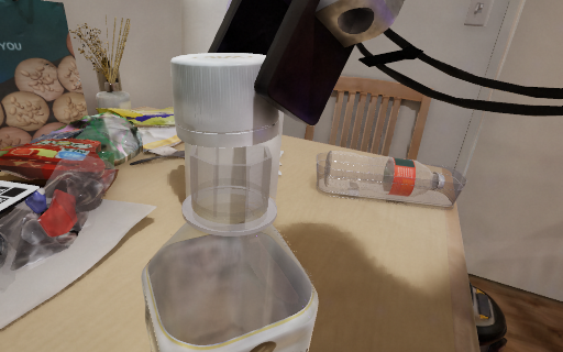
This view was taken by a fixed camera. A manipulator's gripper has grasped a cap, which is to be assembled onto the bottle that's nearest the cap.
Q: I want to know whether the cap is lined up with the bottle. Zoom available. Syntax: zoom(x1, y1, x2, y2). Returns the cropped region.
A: zoom(120, 30, 290, 200)
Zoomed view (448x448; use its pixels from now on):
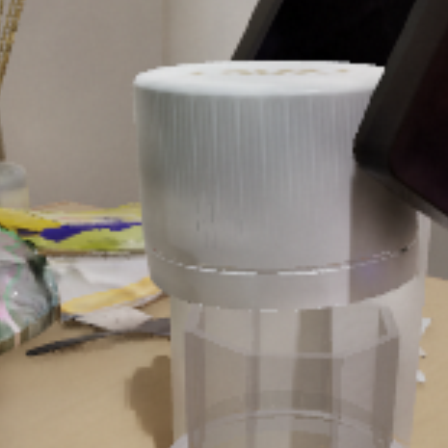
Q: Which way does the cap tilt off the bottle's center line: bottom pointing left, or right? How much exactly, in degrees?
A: 4.9° right
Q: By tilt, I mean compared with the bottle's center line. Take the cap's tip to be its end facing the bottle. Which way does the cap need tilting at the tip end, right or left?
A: Left
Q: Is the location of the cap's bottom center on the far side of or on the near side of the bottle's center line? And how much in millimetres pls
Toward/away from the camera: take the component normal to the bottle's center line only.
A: 1.4 mm to the far side
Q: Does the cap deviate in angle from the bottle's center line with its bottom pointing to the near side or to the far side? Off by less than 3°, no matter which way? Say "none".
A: none
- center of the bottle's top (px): (294, 318)
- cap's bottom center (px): (286, 263)
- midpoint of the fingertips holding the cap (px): (341, 188)
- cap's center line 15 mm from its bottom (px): (278, 135)
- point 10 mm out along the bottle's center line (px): (296, 237)
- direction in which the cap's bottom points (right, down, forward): [-0.01, 0.90, 0.43]
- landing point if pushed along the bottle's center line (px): (285, 314)
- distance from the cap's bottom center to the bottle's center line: 1.7 mm
